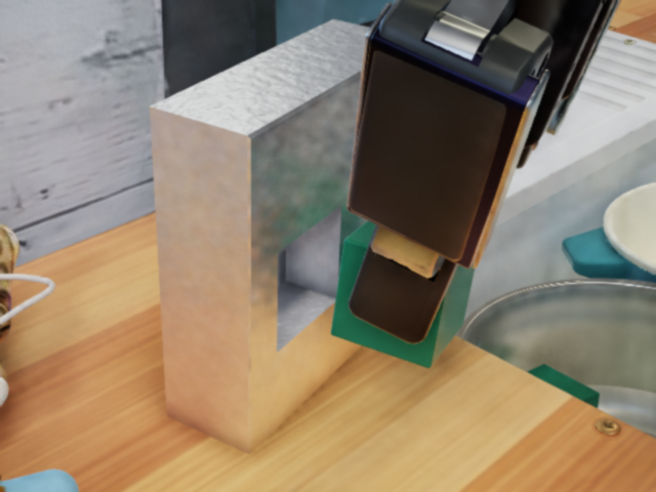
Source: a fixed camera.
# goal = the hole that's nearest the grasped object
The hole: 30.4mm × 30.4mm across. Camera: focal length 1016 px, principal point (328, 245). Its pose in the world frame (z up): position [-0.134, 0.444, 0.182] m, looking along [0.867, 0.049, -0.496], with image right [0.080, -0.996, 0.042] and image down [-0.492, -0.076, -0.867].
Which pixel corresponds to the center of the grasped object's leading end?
(357, 268)
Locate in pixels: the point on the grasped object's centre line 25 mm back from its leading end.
(442, 295)
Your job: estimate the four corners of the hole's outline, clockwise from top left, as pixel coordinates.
(278, 252), (341, 205), (337, 300), (276, 353)
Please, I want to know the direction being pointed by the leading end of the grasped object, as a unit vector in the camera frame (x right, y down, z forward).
[-0.90, -0.28, 0.33]
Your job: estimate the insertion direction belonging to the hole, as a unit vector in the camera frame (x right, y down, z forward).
[-0.85, -0.29, 0.44]
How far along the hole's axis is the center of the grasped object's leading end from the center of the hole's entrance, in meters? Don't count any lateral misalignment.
0.004 m
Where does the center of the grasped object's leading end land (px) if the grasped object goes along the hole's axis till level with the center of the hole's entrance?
(344, 264)
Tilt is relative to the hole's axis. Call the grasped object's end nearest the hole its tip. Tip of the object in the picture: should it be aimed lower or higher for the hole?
higher
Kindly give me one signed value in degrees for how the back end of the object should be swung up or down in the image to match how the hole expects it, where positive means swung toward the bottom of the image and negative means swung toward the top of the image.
+2°
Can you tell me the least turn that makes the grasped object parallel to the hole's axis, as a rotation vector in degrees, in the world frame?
[-2, 1, -6]
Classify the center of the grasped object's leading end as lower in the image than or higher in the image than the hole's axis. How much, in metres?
higher, 0.007 m
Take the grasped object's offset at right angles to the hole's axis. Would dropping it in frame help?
Yes
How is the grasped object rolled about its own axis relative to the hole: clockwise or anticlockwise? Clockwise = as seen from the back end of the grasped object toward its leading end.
clockwise
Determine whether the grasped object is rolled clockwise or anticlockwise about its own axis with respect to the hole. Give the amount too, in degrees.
clockwise, 7°
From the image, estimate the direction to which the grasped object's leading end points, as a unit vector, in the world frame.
[0.35, 0.93, 0.04]
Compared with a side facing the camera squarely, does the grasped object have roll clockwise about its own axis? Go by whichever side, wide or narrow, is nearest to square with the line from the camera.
no
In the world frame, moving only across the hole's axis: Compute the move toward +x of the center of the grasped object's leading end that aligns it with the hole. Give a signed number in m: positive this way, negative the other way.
-0.016
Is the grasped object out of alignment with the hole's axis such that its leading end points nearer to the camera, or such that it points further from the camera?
nearer
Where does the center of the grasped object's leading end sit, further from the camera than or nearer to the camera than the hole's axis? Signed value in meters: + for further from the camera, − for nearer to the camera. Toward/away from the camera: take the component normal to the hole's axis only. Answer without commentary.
0.018
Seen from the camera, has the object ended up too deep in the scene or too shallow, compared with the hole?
Too deep
